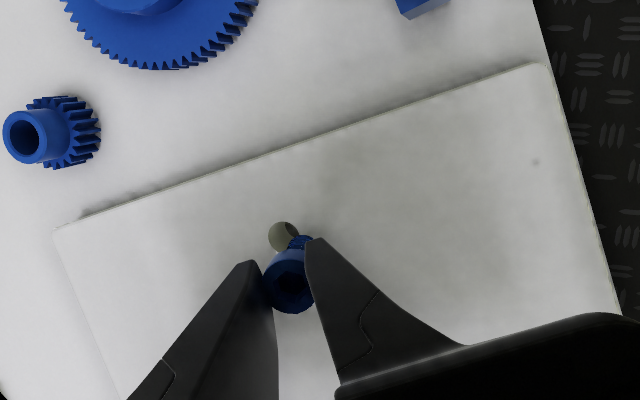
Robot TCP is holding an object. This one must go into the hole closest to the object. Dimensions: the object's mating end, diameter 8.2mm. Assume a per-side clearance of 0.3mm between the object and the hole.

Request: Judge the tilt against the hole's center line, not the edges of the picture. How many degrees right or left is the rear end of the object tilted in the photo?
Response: 11.5° right.

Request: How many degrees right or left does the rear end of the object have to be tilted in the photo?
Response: 11.5° left.

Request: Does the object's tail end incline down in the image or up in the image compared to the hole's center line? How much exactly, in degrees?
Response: Up, 1.3°

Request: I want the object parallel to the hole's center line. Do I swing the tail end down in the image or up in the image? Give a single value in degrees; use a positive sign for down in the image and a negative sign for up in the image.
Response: 1.3

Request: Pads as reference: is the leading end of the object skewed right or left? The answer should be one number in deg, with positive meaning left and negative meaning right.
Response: -3.5

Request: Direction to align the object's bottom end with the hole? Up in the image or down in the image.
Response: Up

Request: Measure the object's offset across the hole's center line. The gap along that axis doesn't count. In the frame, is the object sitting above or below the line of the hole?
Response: Below

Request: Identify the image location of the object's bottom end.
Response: [303, 249]

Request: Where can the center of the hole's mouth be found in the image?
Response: [283, 237]

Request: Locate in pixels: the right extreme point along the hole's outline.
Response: [299, 239]

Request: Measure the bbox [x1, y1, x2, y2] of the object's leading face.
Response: [288, 234, 318, 263]

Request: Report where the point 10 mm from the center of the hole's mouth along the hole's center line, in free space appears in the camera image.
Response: [270, 249]

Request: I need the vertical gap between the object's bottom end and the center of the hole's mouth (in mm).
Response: 2 mm

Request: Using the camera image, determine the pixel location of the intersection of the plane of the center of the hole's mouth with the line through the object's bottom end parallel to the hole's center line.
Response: [305, 246]
